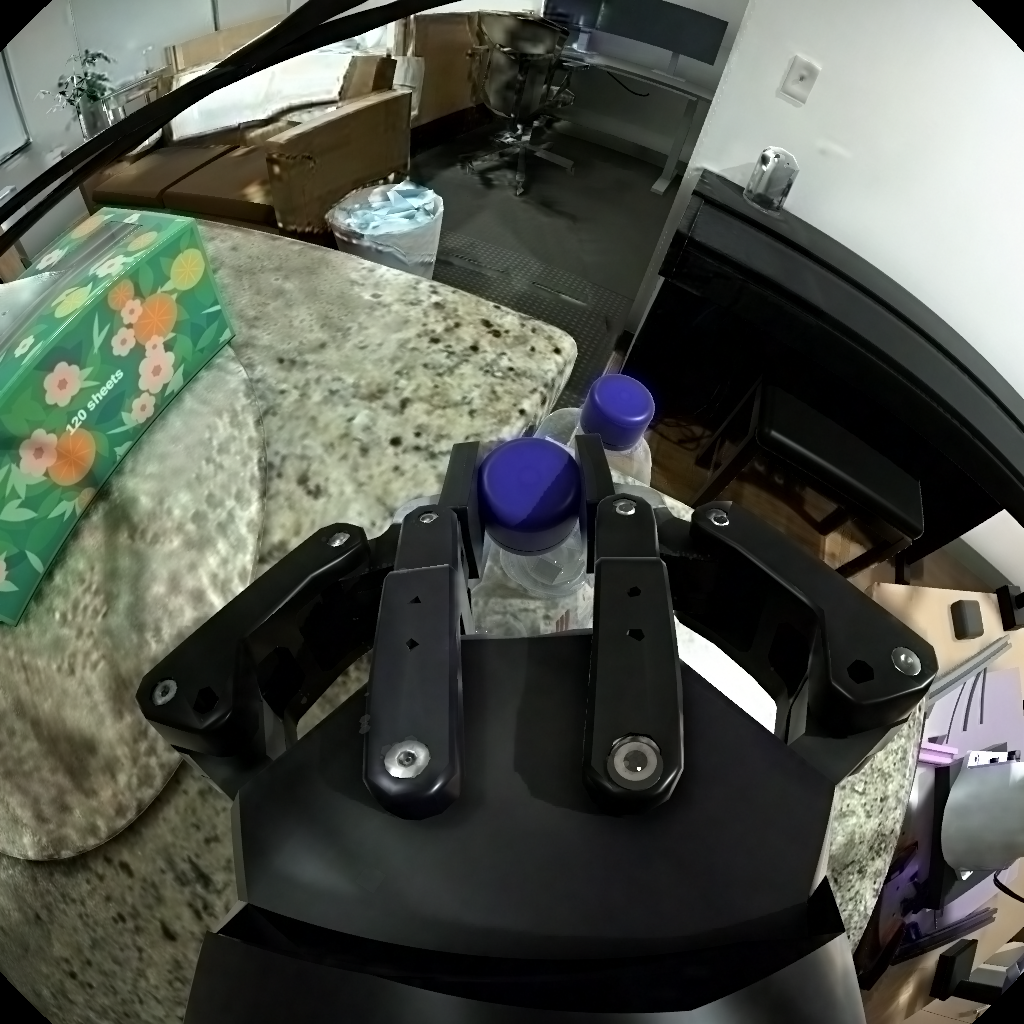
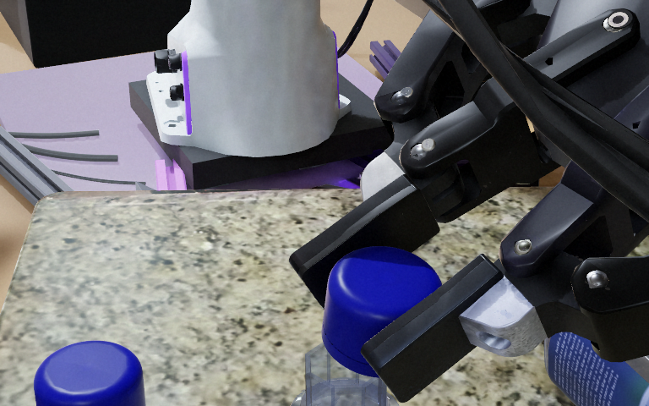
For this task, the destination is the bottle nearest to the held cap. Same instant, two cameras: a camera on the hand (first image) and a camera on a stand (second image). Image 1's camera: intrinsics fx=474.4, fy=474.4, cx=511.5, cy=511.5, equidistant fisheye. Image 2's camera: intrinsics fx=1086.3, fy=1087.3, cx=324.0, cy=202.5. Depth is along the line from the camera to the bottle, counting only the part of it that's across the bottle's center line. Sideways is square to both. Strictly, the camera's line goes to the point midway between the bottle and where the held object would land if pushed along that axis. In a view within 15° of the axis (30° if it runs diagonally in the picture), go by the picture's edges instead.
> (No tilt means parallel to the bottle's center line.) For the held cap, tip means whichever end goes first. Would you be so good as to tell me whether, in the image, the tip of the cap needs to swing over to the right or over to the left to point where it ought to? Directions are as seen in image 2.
It needs to swing 5° over to the right.

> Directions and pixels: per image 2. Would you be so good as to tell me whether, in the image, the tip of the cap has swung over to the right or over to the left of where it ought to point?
It has swung 5° over to the left.

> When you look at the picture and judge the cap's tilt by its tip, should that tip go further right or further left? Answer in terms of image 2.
The tip should go further right.

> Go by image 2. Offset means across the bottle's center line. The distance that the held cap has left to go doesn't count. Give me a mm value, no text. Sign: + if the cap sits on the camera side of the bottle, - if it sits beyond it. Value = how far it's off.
12

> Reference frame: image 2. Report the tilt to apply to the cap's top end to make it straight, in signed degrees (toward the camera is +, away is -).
-8°

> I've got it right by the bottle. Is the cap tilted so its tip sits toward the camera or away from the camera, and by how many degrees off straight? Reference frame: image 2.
Tip away from the camera, 8°

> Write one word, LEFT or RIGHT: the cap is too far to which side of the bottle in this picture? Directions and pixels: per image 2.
RIGHT

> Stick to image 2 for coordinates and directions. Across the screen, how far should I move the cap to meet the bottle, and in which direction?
8 mm to the left
